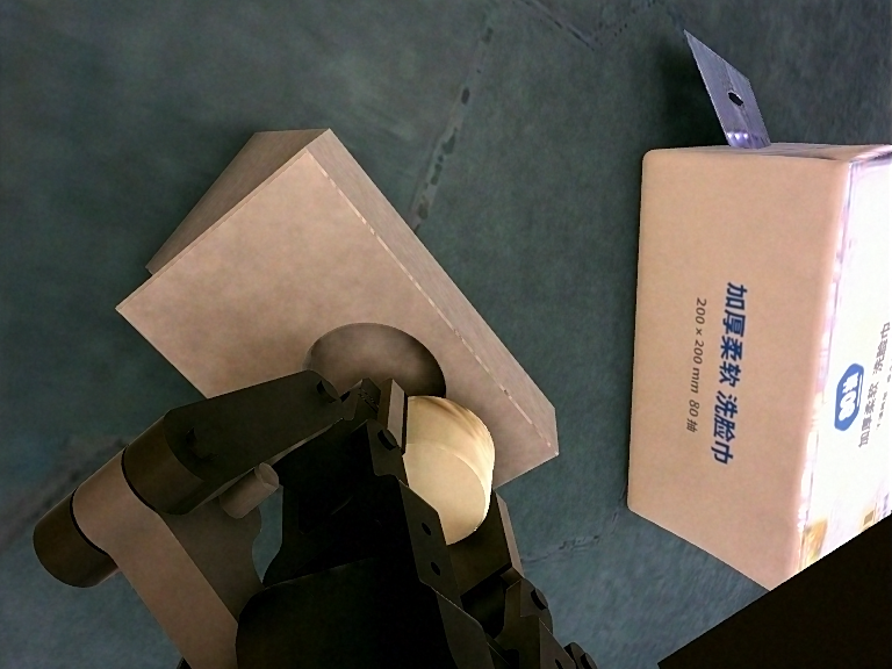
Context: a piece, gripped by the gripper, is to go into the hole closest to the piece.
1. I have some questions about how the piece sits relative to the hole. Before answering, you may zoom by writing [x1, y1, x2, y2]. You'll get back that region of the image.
[190, 229, 630, 669]
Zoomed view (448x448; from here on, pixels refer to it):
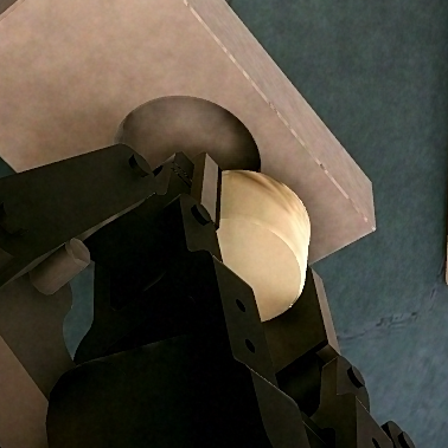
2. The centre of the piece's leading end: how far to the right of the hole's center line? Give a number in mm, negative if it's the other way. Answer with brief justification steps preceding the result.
Leading end at [242, 226], hole at [185, 163]
Gap along the axis ≈ 3.0 mm
Pushed straight in, it lands at [243, 220]
Its miss has a component of 70.8 px to the right
Scale that way ≈ 3.52 px/mm
Offset = 70.8 / 3.52 = 20.1 mm
Final answer: +20.1
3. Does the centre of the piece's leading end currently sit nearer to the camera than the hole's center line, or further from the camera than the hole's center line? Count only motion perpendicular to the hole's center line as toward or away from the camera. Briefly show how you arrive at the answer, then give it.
Leading end at [242, 226], hole at [185, 163]
Gap along the axis ≈ 3.0 mm
Pushed straight in, it lands at [243, 220]
Its miss has a component of 40.5 px further from the camera
Scale that way ≈ 2.9 px/mm
Offset = 40.5 / 2.9 = 14.0 mm
Final answer: further
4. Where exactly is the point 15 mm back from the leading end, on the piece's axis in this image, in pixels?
[235, 261]
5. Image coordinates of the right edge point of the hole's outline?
[258, 182]
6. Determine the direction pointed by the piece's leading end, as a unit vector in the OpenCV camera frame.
[0.11, -0.46, 0.88]
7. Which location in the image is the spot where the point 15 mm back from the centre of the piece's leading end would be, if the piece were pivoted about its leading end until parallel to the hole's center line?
[236, 260]
